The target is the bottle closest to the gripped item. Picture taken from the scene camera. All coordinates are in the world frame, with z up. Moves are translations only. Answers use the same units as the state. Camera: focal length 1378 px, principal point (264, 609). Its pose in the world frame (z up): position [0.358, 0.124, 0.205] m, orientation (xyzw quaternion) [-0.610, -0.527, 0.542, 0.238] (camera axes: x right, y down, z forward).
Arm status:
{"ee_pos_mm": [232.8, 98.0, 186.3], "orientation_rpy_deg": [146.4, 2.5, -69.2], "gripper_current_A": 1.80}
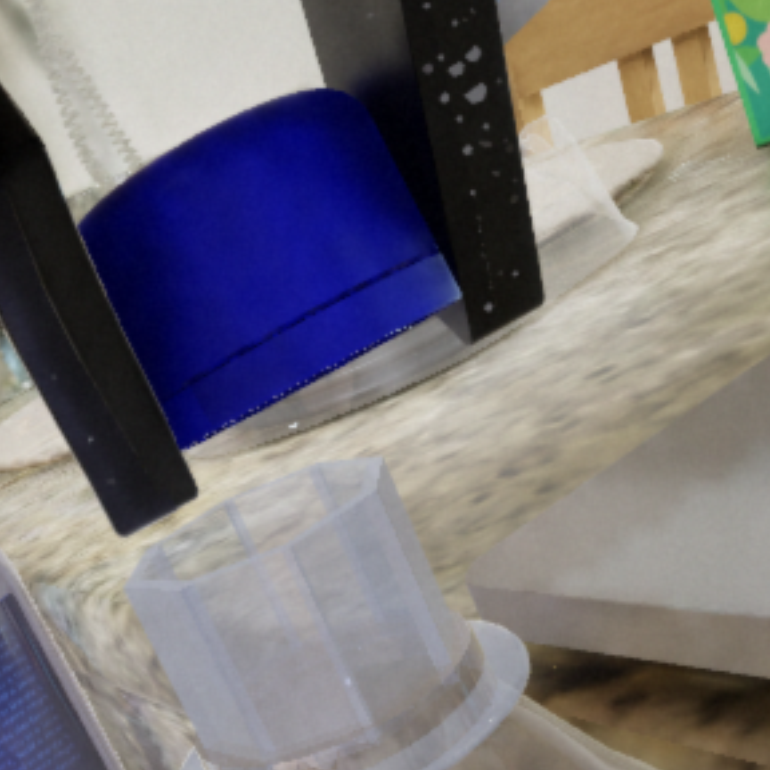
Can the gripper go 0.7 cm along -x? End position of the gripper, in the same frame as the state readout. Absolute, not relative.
[225.8, 98.0, 186.3]
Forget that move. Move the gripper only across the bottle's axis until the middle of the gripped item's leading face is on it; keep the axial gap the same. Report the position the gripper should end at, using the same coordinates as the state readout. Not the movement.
[244.8, 91.1, 186.3]
